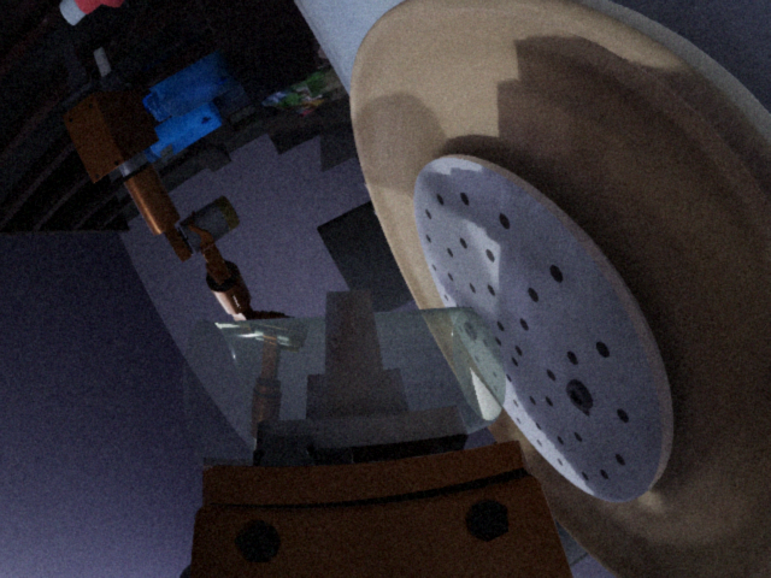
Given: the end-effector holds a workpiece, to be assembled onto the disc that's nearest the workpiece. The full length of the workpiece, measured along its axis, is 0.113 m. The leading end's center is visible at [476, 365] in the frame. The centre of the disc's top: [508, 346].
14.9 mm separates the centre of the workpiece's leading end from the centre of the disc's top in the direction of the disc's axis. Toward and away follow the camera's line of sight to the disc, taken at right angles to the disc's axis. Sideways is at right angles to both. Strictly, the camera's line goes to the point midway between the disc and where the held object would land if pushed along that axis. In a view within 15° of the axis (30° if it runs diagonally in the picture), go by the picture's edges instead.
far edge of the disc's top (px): [476, 367]
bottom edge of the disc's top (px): [593, 497]
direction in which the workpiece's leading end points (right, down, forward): [0.97, -0.15, 0.21]
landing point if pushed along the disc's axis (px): [502, 349]

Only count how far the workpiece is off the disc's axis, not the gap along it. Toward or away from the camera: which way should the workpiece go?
Toward the camera

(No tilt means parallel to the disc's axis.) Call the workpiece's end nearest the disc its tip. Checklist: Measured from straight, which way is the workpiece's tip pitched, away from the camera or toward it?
The tip is pitched 14° away from the camera.

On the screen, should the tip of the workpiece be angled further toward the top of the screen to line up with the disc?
Yes

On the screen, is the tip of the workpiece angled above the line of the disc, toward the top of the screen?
No
